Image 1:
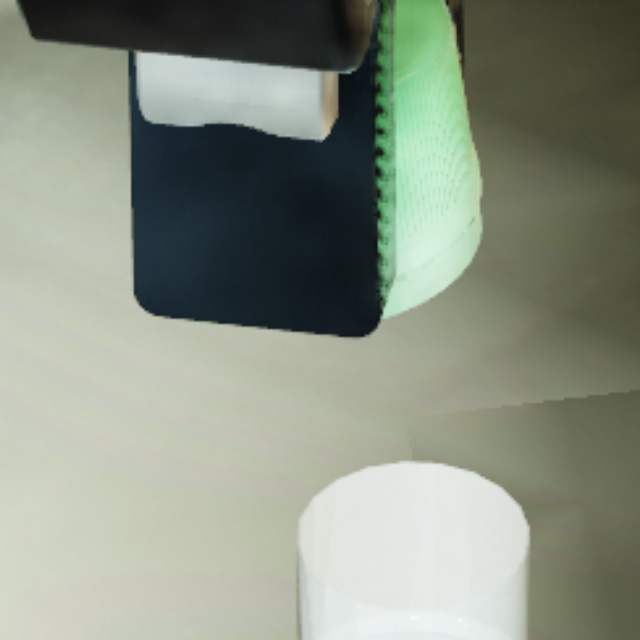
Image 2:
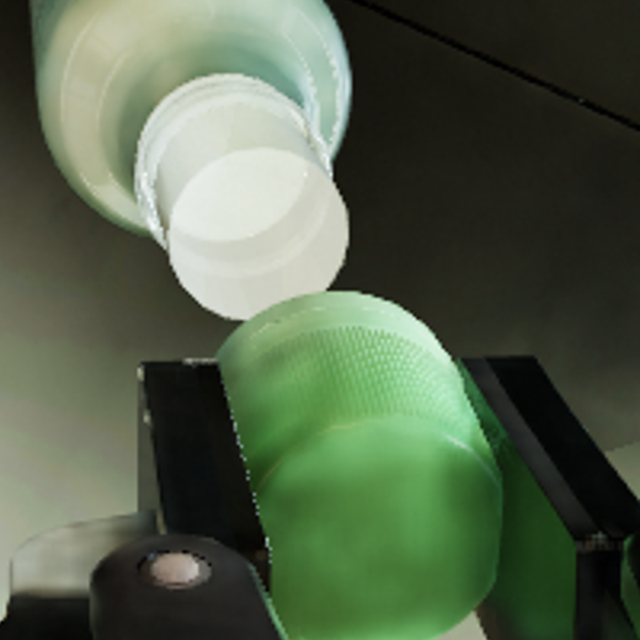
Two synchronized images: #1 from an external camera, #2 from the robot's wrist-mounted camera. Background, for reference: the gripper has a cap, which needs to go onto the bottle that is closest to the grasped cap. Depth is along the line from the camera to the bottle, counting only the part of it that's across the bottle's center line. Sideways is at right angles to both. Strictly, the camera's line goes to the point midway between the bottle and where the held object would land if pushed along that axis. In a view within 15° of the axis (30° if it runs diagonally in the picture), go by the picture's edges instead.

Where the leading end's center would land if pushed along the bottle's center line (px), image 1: [341, 540]

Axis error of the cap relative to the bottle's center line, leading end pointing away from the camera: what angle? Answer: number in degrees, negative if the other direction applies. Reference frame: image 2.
-7
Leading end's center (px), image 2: [325, 405]
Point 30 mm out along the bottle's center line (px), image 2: [300, 333]
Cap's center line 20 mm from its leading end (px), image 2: [364, 526]
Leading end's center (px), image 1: [339, 244]
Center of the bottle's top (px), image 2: [258, 235]
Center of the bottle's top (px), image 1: [413, 534]

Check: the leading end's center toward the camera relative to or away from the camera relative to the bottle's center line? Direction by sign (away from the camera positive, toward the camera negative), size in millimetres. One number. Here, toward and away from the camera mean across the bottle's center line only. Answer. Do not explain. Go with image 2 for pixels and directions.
6.5

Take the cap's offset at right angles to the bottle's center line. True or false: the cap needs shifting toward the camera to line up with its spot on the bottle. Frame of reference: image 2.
True
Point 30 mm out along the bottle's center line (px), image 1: [413, 268]
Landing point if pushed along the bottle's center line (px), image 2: [275, 286]
